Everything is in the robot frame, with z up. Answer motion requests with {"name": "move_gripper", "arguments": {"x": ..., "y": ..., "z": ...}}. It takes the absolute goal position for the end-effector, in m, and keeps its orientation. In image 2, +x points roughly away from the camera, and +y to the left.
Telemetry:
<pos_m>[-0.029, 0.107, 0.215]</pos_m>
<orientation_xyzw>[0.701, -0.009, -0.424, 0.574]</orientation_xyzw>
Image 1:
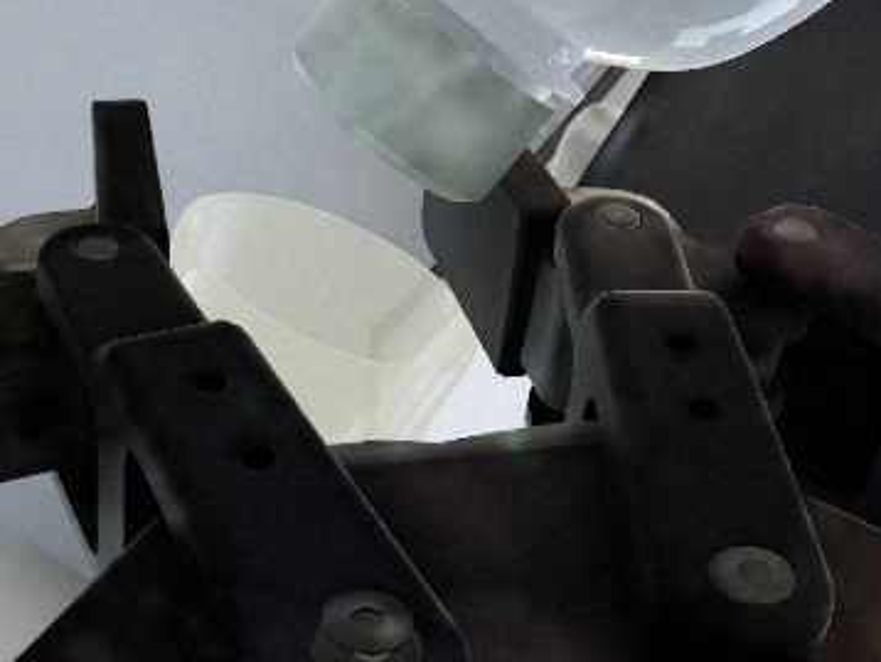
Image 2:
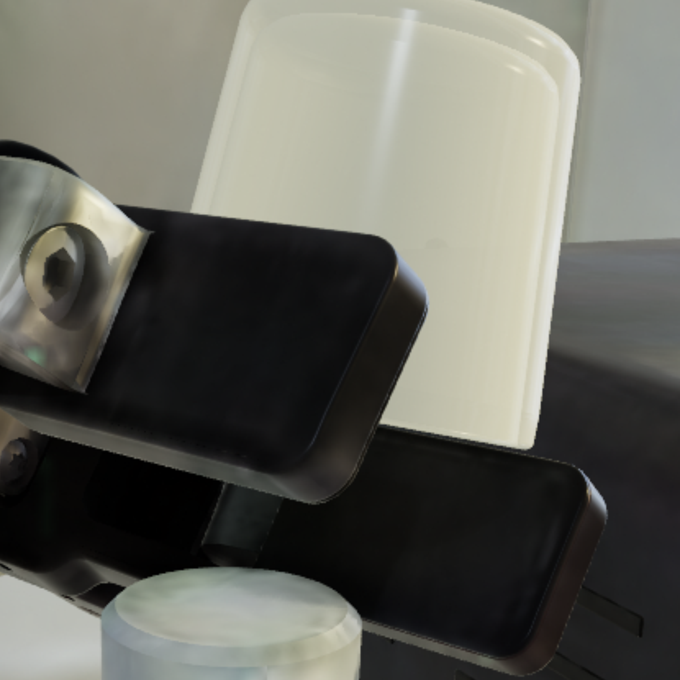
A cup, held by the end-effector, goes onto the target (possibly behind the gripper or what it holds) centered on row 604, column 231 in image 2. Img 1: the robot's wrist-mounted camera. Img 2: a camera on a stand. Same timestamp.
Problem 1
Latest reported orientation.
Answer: [0.701, -0.009, -0.424, 0.574]

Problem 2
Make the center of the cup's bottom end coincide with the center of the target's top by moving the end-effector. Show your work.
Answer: Now at [-0.029, 0.107, 0.215]
Move by [-0.005, 0.010, -0.019]
x: -0.029 - 0.005 = -0.034
y: 0.107 + 0.010 = 0.117
z: 0.215 - 0.019 = 0.196
Answer: {"name": "move_gripper", "arguments": {"x": -0.034, "y": 0.117, "z": 0.196}}
